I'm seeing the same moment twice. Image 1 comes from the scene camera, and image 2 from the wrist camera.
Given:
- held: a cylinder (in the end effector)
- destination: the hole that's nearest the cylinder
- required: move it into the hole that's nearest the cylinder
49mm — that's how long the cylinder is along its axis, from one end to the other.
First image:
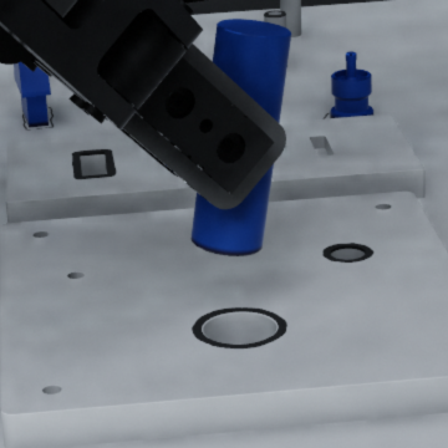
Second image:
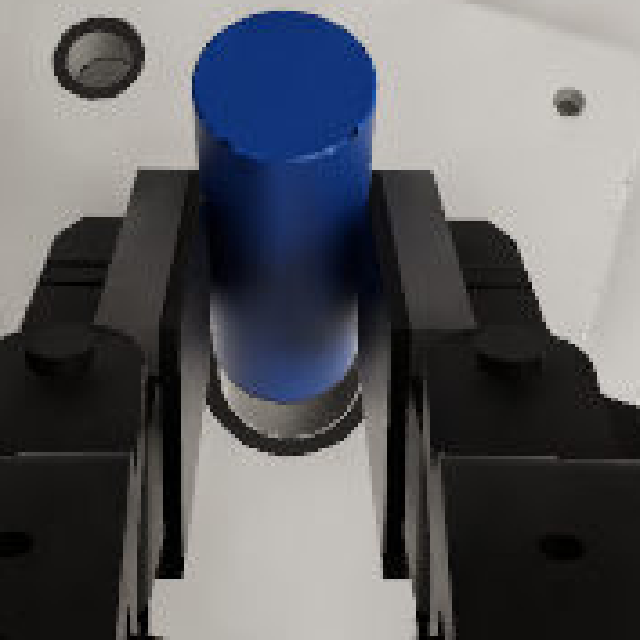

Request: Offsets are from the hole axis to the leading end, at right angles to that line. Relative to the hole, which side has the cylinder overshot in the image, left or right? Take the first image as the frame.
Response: Left

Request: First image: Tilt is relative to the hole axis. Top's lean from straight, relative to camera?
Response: 3.6° away from the camera.

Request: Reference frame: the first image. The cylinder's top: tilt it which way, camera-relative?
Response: Toward the camera.

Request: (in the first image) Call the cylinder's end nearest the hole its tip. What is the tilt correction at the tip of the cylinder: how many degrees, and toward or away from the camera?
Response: 3.6° away from the camera

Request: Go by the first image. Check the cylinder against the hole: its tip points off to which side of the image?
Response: Left

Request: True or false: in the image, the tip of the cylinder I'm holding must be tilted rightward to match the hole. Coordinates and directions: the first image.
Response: True
